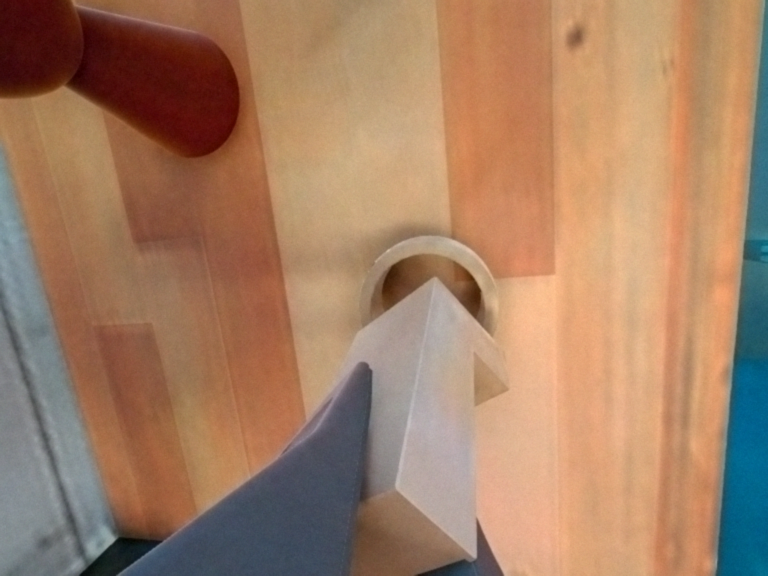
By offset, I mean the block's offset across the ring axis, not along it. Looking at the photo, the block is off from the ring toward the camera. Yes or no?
No
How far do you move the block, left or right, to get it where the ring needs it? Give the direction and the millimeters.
3 mm left
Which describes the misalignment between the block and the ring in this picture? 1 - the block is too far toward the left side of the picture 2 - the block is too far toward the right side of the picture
2
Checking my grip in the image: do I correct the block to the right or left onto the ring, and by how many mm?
Left, 3 mm
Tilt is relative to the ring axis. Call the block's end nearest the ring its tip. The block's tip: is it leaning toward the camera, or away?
toward
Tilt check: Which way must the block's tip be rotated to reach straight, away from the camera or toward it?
The tip must be rotated 15° away from the camera.
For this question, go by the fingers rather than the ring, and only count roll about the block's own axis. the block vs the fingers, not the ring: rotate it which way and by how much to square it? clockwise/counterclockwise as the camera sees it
counterclockwise, 7°
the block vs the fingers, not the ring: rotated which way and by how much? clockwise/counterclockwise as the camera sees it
clockwise, 7°
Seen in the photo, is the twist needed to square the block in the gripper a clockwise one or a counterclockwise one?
It's a counterclockwise twist.
